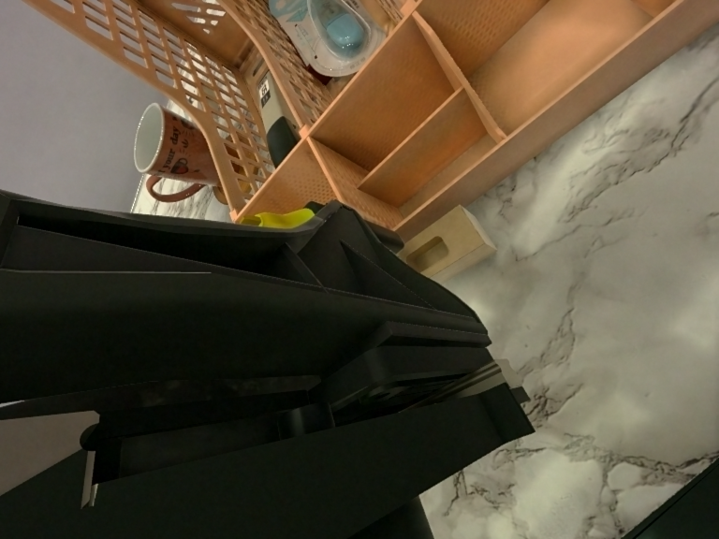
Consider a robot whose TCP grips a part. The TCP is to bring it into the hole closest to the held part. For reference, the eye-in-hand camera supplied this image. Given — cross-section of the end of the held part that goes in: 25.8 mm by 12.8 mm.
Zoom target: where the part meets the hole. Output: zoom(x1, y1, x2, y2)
zoom(330, 210, 460, 340)
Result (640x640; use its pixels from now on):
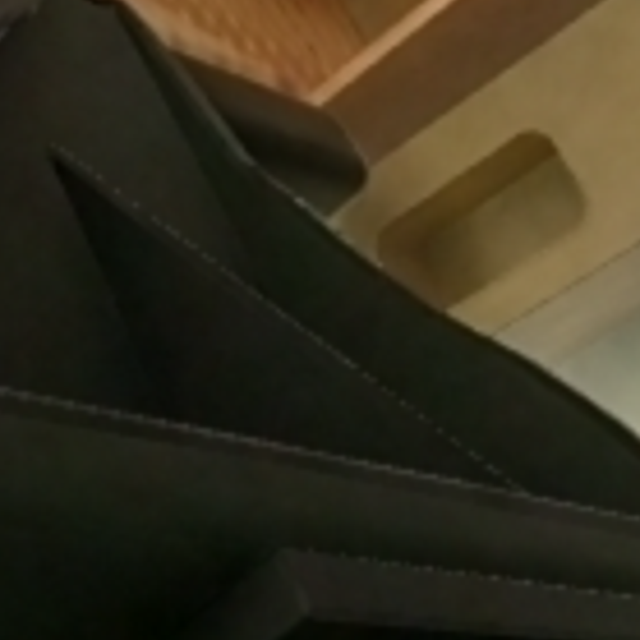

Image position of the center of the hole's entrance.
(476, 227)

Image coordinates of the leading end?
(287, 205)

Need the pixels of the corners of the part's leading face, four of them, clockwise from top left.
(196, 227), (334, 104), (385, 181), (241, 302)

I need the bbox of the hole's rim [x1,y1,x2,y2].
[366, 118, 597, 331]

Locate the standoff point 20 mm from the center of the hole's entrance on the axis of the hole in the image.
(408, 208)

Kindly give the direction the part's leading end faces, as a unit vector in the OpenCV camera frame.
[0.58, 0.06, 0.81]

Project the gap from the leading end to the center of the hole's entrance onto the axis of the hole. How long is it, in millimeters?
17.4 mm

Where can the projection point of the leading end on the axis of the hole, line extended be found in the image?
(418, 211)

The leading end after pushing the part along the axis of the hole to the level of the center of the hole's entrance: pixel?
(352, 220)

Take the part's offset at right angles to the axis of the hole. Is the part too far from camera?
Yes

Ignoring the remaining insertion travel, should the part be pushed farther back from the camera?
No.

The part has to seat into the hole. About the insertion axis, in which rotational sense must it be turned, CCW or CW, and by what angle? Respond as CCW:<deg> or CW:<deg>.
CW:4.7

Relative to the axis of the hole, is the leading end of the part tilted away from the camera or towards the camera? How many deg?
0.2° towards
